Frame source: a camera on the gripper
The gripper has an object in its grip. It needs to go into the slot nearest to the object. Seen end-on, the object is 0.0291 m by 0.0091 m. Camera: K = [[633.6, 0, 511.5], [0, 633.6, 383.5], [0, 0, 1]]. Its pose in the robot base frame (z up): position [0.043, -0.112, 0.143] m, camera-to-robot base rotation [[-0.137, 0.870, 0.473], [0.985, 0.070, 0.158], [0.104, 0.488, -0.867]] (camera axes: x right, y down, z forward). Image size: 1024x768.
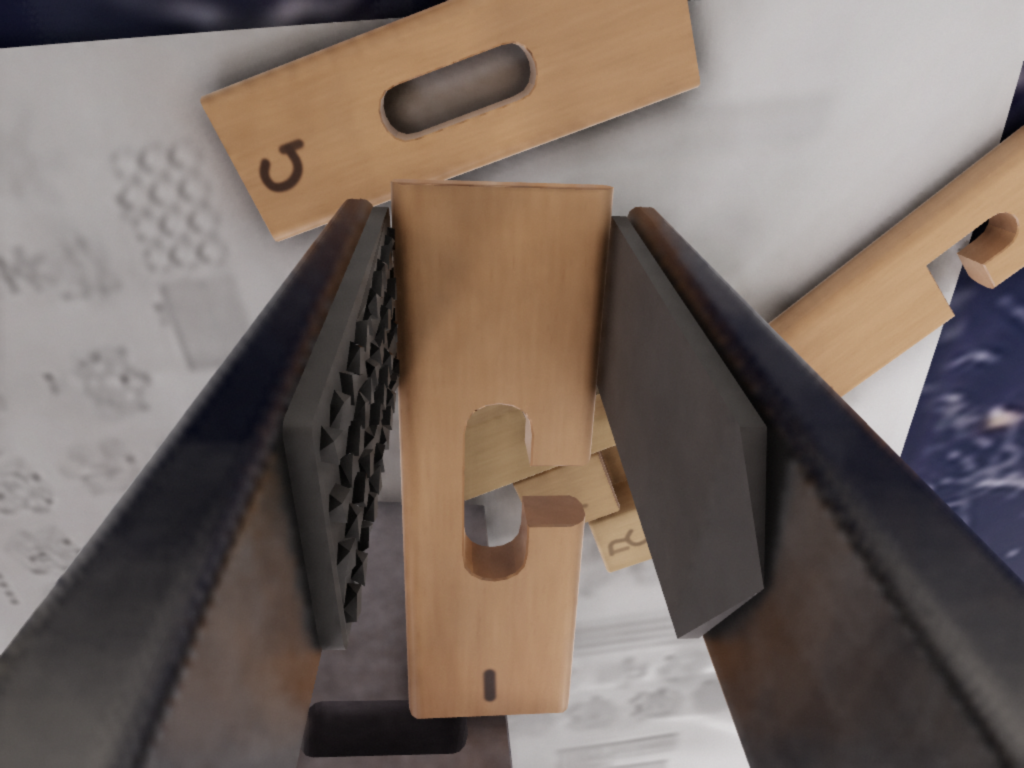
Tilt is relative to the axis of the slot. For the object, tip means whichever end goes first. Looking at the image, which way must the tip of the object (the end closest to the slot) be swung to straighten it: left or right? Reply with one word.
left

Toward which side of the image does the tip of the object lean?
Right

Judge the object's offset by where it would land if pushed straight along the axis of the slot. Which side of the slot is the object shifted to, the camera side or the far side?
The far side, 1 mm.

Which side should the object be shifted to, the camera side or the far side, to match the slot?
The camera side, 1 mm.

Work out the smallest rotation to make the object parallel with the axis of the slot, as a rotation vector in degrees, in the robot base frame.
[0, 8, -5]

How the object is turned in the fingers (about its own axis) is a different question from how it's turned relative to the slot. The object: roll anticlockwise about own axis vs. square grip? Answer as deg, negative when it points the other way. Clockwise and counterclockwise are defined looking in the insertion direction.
1

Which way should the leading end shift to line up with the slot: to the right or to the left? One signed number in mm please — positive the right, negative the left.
-18

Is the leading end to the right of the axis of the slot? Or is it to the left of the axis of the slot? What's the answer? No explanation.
Right

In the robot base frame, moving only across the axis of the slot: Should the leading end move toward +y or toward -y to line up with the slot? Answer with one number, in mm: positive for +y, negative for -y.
-18

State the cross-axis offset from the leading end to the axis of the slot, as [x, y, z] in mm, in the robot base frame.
[0.0, -18.4, -1.3]

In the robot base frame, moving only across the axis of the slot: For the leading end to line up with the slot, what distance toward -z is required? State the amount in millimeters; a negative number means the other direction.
1

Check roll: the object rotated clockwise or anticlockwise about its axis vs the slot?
Clockwise

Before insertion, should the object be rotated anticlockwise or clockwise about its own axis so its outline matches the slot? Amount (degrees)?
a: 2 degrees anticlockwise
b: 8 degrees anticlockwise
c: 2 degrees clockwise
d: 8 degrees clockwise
a

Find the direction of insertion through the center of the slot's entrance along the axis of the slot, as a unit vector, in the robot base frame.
[1.00, 0.00, 0.00]

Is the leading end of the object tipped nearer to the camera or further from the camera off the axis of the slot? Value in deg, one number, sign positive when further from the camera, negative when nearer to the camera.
-7

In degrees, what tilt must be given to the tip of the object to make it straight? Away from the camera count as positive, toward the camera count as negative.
+7°

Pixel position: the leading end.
(489, 696)

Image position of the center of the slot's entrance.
(386, 726)

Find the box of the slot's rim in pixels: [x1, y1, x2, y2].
[299, 699, 467, 757]

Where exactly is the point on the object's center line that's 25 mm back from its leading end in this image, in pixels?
(492, 586)

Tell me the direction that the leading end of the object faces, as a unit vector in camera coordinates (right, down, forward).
[-0.03, 0.93, 0.36]

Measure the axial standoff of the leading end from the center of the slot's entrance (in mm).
10

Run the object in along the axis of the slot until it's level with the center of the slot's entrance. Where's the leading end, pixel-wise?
(482, 731)

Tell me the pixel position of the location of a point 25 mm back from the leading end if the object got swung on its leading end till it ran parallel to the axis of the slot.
(507, 600)
